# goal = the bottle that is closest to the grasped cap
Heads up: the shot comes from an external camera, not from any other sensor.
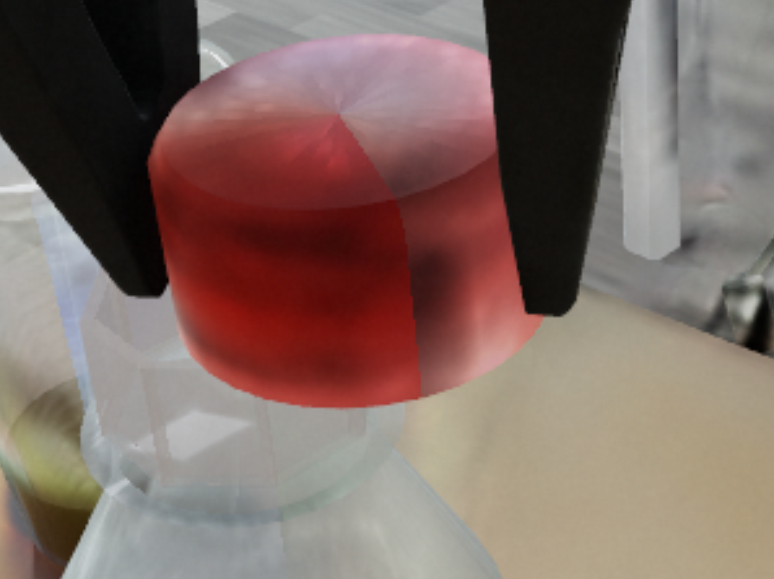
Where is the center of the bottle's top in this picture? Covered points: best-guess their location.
(223, 287)
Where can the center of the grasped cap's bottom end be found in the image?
(360, 290)
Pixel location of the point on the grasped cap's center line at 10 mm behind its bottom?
(346, 189)
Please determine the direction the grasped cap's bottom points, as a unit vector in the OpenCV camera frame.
[0.17, 0.86, 0.48]
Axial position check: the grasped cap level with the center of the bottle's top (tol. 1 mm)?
no
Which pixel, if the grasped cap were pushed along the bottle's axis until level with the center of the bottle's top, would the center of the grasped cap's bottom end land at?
(365, 341)
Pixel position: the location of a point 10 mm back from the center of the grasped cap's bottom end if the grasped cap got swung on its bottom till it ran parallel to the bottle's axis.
(349, 189)
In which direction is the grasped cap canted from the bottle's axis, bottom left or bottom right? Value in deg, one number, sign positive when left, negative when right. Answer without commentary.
-1
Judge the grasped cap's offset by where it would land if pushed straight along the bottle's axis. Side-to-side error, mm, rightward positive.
12 mm
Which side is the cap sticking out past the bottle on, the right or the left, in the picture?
right
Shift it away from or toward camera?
Away
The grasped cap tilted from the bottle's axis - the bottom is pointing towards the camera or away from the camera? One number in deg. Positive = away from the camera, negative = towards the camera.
0
